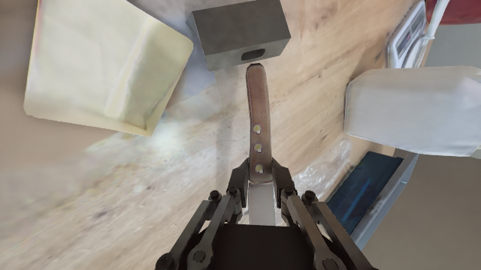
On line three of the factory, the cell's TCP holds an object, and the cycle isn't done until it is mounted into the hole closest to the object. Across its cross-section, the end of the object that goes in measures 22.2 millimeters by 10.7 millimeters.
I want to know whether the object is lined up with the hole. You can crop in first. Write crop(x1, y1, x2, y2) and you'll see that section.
crop(190, 20, 300, 130)
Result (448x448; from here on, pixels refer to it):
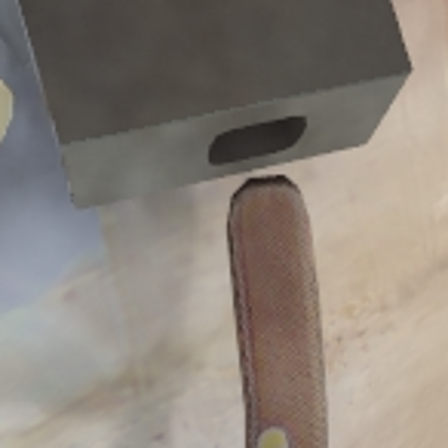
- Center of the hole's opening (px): x=256, y=141
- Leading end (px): x=265, y=181
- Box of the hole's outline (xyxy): [208, 115, 306, 165]
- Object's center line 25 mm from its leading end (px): x=271, y=278
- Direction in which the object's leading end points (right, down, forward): [-0.07, -1.00, -0.02]
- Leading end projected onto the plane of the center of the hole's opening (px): x=255, y=148
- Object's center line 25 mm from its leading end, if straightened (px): x=292, y=273
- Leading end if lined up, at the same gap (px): x=267, y=175
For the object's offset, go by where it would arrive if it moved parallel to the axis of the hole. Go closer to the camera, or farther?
Closer.
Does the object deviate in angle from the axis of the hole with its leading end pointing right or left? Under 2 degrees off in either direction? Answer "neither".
Right
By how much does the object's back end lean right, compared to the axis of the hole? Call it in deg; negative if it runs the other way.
-13
